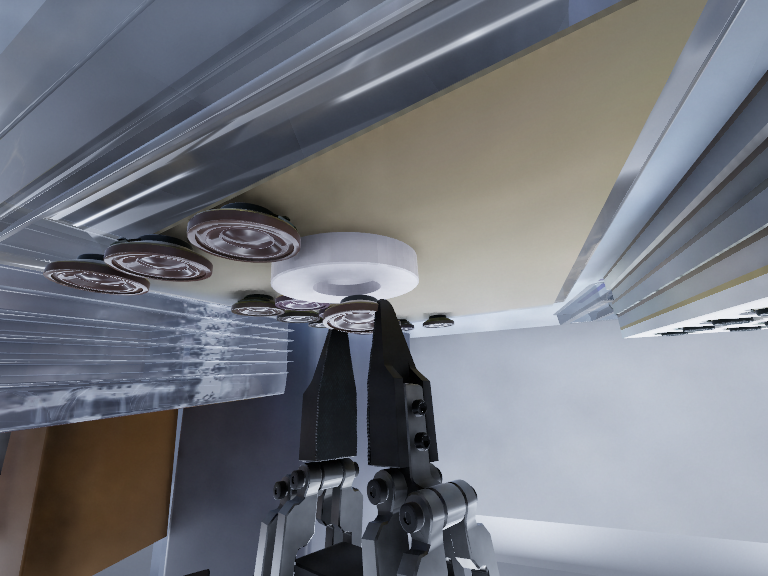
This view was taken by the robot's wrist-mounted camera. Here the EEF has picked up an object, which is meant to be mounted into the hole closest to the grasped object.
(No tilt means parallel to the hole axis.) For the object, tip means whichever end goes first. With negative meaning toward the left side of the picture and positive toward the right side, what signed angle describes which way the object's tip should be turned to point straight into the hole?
-2°
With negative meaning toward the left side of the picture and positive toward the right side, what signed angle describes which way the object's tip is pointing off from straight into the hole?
+2°
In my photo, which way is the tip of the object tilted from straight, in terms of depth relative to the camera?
Away from the camera
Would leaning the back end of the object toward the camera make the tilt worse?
Yes
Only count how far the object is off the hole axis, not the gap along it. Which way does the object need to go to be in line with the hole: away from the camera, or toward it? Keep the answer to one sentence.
It needs to go away from the camera.
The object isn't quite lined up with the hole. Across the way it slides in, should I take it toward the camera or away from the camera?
away
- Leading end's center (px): (359, 301)
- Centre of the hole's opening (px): (347, 287)
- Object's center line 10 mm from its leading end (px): (359, 322)
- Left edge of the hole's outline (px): (312, 288)
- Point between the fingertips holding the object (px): (359, 310)
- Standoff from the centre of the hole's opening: 8 mm
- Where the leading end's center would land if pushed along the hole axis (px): (359, 284)
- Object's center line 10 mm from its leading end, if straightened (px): (360, 323)
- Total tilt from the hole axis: 10°
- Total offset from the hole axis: 8 mm
